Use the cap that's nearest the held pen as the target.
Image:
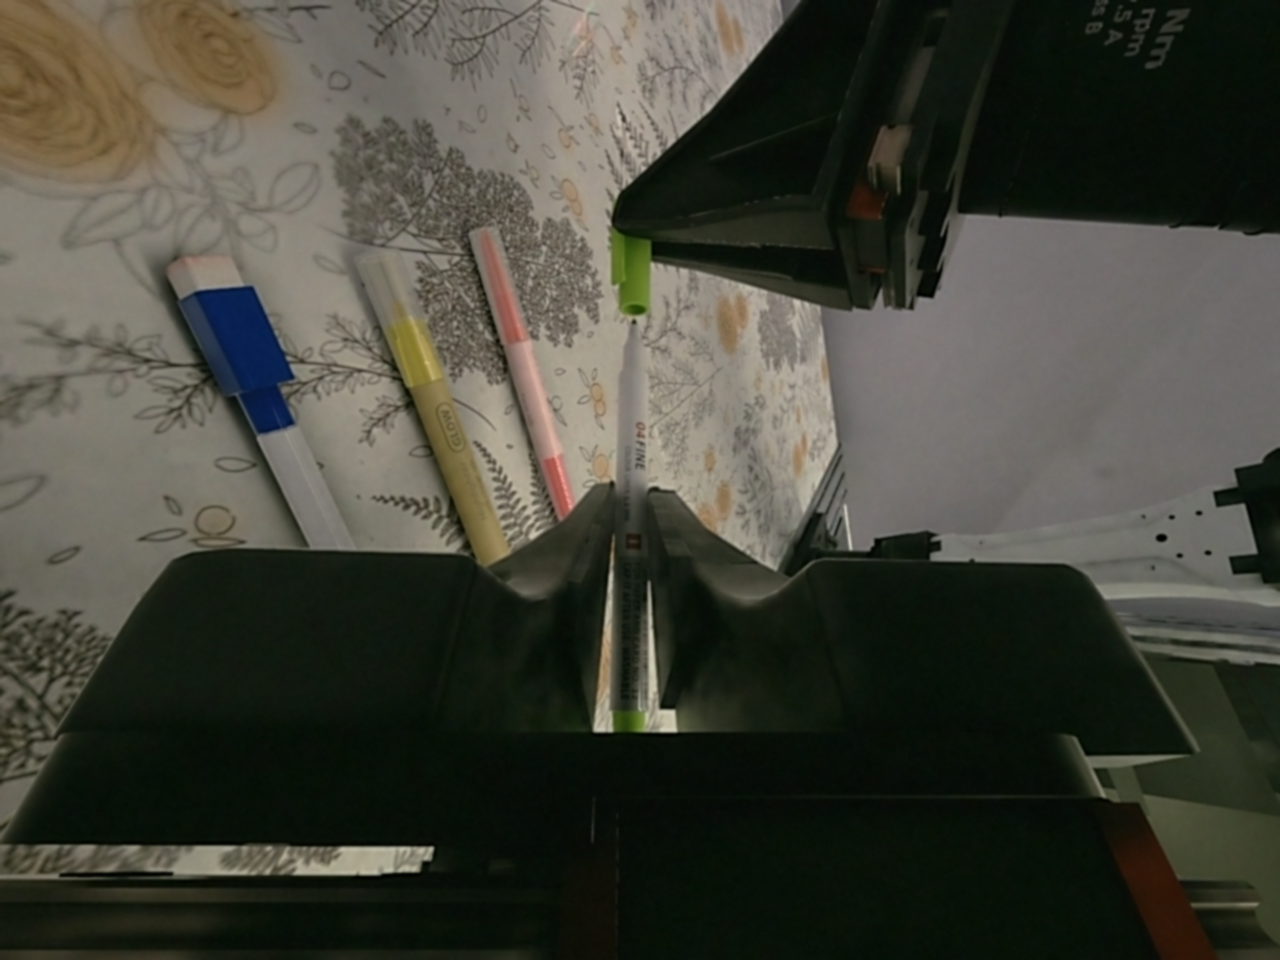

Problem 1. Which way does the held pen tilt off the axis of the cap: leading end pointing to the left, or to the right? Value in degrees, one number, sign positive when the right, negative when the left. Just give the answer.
0.3
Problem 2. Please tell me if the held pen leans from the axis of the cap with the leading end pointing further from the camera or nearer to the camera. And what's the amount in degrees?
16.2 deg further
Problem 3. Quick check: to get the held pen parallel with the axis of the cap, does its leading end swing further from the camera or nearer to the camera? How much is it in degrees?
16.2 deg nearer
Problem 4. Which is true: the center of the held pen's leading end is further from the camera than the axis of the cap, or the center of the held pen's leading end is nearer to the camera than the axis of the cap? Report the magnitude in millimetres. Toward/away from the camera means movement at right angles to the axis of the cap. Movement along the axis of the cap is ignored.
1.8 mm nearer
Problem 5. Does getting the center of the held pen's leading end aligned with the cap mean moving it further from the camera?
Yes
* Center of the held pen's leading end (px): (634, 318)
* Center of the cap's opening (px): (634, 309)
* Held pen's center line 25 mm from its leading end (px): (633, 379)
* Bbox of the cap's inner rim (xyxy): [622, 304, 646, 314]
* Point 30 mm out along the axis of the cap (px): (633, 391)
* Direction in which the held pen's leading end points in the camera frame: [0.01, -0.93, 0.37]
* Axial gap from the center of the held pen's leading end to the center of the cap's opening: 4.3 mm
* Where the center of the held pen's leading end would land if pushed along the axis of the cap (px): (634, 307)
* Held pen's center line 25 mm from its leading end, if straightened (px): (633, 388)
